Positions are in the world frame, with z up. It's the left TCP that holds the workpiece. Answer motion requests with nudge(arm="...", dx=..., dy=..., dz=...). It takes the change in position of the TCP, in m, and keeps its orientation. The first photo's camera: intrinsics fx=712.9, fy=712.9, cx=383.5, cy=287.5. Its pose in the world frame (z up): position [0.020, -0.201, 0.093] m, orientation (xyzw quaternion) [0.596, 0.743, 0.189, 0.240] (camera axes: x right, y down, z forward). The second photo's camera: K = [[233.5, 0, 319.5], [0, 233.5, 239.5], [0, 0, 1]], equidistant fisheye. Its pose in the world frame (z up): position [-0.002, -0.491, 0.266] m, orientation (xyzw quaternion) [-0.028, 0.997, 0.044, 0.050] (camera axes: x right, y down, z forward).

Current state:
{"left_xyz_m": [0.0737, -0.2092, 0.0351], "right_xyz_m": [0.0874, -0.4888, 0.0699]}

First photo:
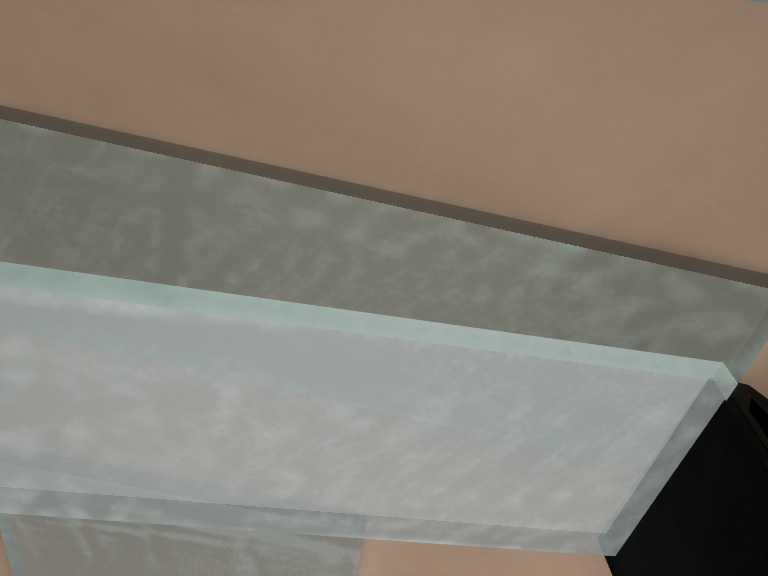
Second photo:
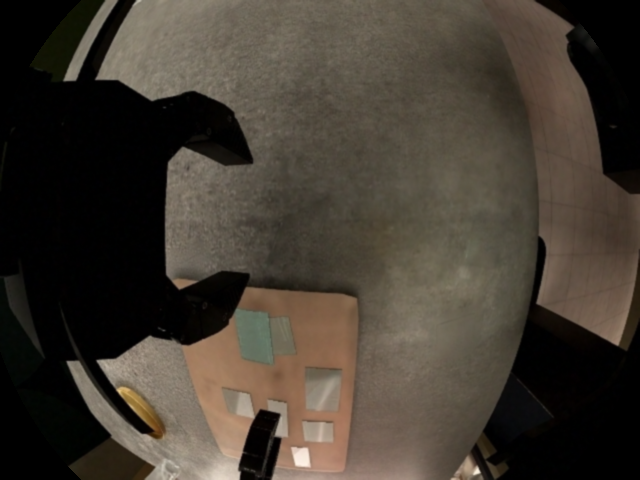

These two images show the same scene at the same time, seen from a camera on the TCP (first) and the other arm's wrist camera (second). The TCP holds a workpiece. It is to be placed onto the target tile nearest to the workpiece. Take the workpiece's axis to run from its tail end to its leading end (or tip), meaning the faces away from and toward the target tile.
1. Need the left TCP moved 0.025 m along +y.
nudge(arm="left", dx=0.0000, dy=0.0250, dz=0.0000)

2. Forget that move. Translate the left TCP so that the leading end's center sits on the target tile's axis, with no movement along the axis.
nudge(arm="left", dx=-0.0042, dy=0.0012, dz=0.0000)
